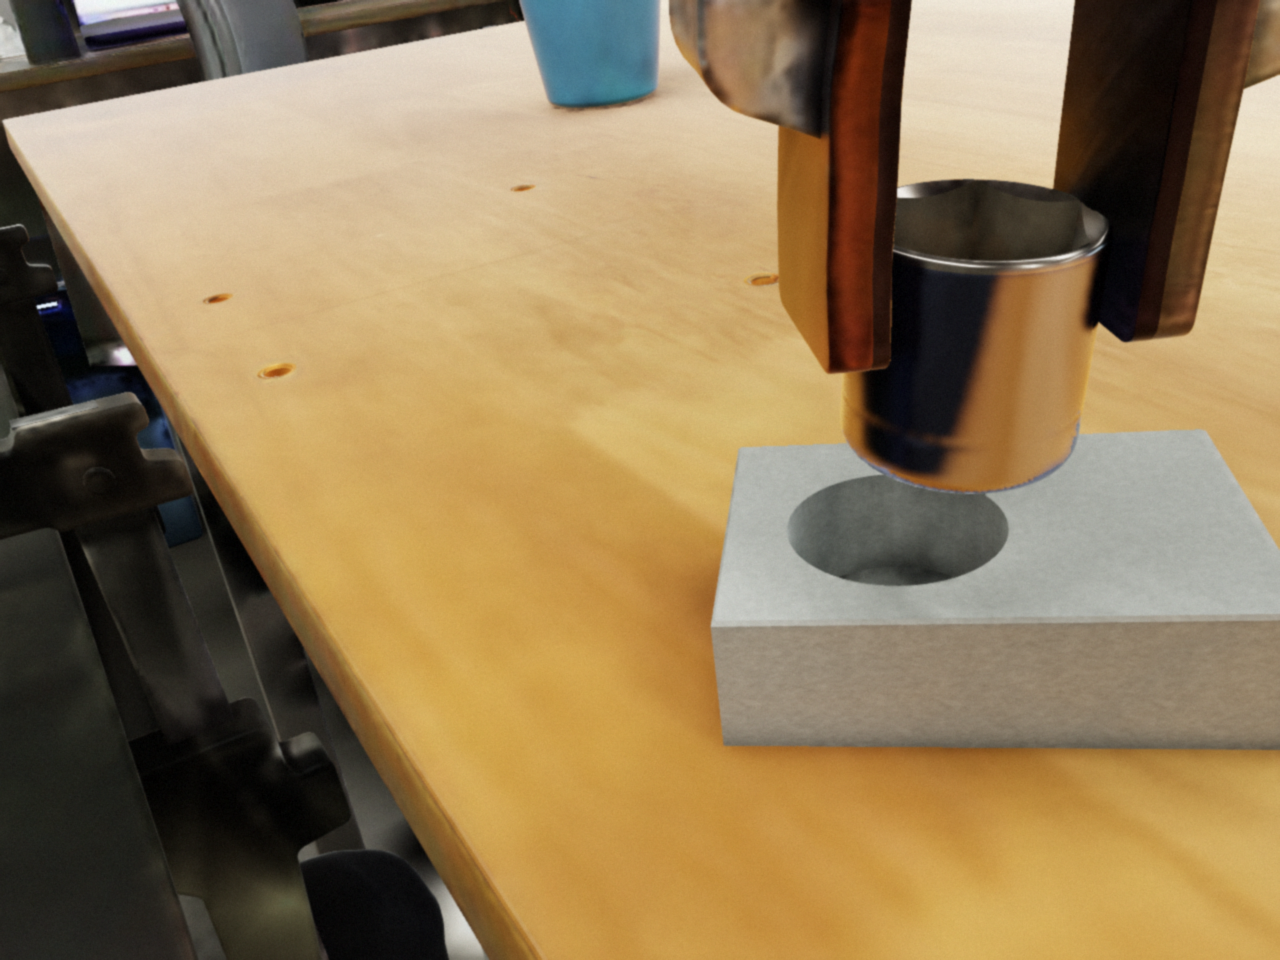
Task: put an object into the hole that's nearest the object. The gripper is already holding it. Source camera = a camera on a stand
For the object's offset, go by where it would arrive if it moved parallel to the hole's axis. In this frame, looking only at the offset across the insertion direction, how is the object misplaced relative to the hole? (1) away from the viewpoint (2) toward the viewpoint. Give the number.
2

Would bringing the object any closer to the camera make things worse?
Yes

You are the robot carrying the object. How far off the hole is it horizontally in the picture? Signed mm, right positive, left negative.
+7.4 mm

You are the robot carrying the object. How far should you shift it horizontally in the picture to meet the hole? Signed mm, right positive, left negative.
-7.4 mm

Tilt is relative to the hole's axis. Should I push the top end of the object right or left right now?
Left

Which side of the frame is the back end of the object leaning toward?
Right

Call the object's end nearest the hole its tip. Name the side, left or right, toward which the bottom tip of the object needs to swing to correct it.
right

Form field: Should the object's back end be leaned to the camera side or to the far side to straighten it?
The back end should be leaned 3° to the far side.

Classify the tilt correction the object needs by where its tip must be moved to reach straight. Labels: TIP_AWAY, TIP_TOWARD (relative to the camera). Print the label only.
TIP_TOWARD
